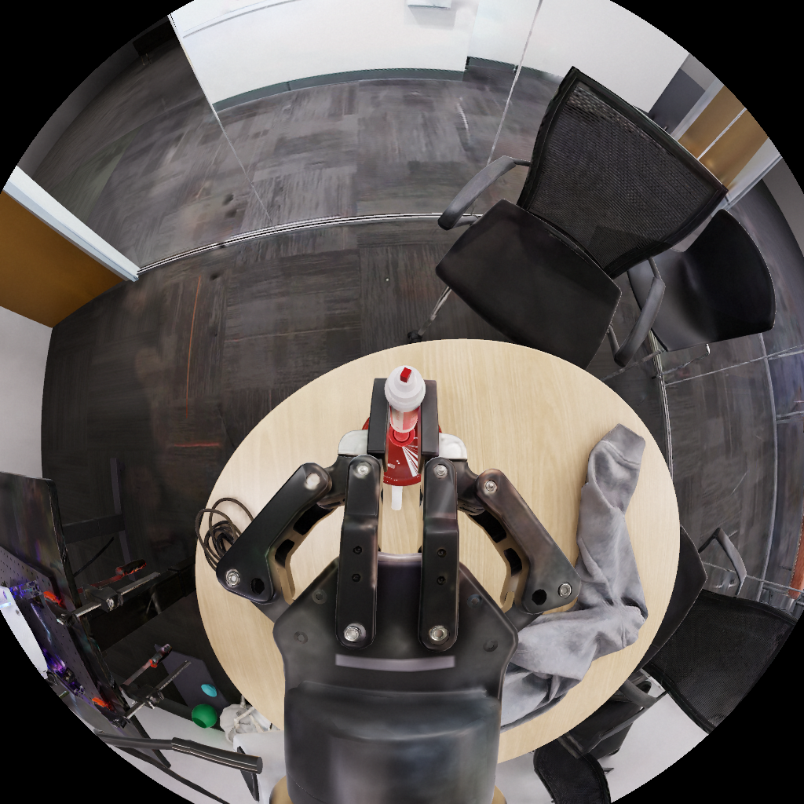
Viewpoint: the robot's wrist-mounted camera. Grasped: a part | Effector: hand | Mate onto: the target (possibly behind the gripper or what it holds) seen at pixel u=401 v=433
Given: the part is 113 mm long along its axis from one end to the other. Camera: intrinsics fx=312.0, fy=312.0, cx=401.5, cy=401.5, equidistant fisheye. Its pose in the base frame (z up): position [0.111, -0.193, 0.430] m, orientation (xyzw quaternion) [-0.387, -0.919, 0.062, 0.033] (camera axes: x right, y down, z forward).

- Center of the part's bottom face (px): (403, 419)
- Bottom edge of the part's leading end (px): (403, 433)
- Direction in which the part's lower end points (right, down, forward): [0.00, 0.20, 0.98]
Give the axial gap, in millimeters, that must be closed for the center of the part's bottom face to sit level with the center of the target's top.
Unclear from nearly end-on: roughly 0 to 13 mm. A side view would settle it.
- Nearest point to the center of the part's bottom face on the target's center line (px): (401, 433)
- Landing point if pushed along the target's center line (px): (403, 420)
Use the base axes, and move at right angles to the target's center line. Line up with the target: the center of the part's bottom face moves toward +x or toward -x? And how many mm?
7.1 mm +x
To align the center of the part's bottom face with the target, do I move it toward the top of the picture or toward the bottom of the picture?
Down
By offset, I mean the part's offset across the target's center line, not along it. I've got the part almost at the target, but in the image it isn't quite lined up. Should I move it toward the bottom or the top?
bottom
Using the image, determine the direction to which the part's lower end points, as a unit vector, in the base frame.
[0.04, 0.05, -1.00]
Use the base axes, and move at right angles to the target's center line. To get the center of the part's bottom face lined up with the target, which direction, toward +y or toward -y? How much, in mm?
5.7 mm +y
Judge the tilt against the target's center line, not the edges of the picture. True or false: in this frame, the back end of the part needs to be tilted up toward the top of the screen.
False
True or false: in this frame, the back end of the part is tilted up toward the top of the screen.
True
